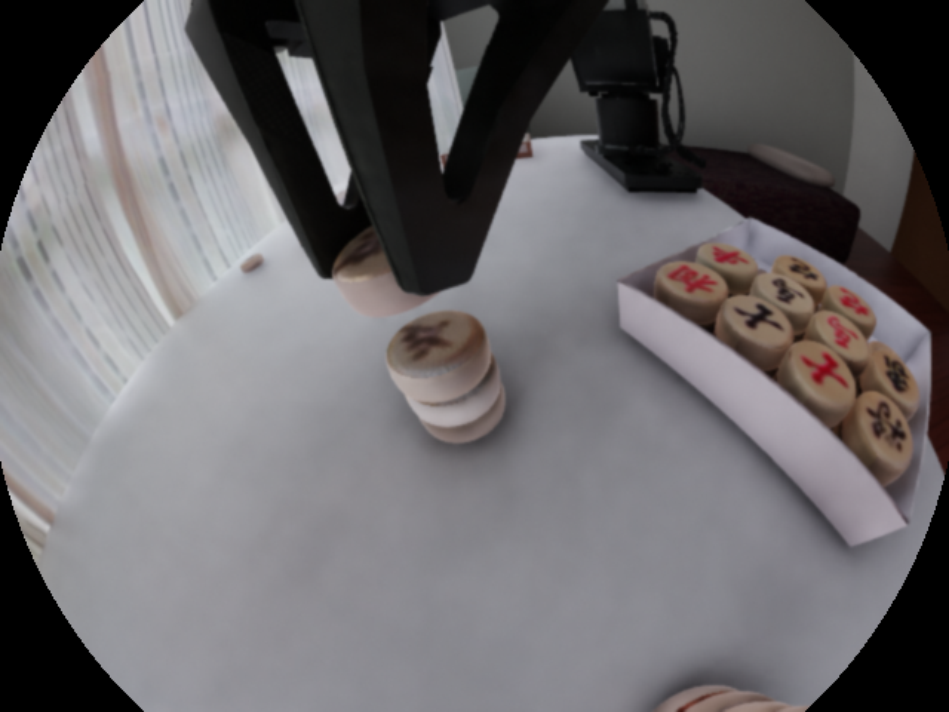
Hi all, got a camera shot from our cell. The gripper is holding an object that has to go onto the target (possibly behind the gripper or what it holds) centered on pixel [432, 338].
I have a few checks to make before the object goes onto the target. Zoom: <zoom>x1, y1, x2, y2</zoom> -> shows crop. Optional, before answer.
<zoom>290, 190, 550, 450</zoom>
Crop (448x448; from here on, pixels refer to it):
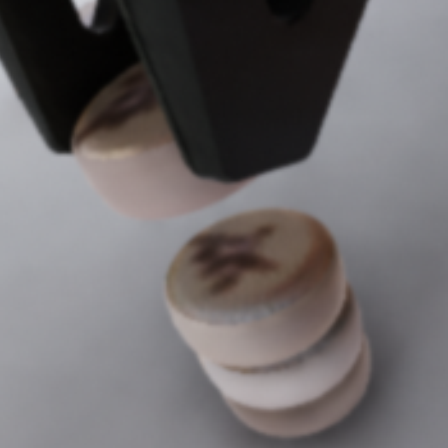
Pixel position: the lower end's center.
(200, 150)
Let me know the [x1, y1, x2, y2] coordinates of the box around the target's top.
[162, 203, 333, 323]
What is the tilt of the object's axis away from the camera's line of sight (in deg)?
60°
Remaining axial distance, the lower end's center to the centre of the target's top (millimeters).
18.9 mm
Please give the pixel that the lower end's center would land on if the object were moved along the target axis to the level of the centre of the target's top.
(242, 265)
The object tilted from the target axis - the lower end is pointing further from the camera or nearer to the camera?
Further
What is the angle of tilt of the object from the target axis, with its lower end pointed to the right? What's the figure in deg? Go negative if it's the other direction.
+7
